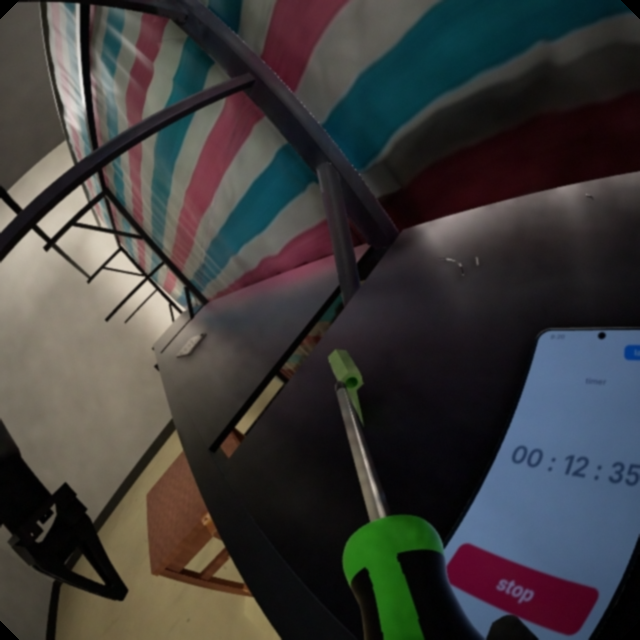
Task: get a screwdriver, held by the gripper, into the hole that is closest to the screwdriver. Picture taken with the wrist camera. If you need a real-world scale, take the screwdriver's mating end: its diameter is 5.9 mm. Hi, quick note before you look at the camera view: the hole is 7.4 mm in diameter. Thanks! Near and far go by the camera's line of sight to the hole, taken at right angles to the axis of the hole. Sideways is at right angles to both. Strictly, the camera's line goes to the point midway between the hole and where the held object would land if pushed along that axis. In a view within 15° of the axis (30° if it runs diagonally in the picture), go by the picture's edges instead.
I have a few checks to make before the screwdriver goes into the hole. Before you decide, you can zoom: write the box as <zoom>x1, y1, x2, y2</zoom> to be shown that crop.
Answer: <zoom>290, 340, 390, 440</zoom>
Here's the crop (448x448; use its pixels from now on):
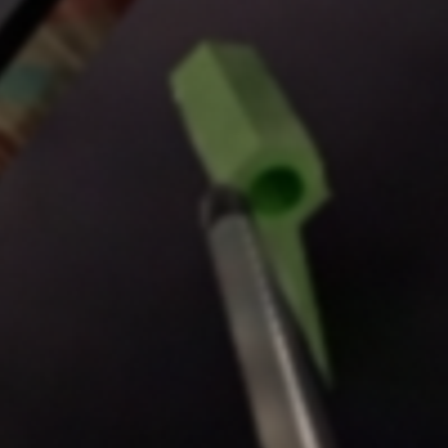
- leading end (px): (219, 186)
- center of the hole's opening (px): (275, 191)
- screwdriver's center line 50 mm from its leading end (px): (280, 388)
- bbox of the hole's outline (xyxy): [248, 166, 303, 215]
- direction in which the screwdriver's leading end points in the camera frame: [-0.05, -0.17, 0.98]
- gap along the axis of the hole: 2 mm
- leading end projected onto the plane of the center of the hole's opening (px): (216, 179)
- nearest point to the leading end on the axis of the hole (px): (279, 198)
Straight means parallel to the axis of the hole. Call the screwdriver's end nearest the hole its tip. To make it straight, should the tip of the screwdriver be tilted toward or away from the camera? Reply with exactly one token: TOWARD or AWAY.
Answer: TOWARD
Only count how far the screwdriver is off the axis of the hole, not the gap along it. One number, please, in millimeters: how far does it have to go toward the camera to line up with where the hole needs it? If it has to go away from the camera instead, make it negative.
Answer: -6 mm
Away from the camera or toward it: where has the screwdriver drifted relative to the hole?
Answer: Toward it
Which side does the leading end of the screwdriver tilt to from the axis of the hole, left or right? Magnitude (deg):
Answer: right, 3 deg
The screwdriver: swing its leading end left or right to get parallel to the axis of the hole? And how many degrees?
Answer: left, 3 deg
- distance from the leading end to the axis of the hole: 8 mm
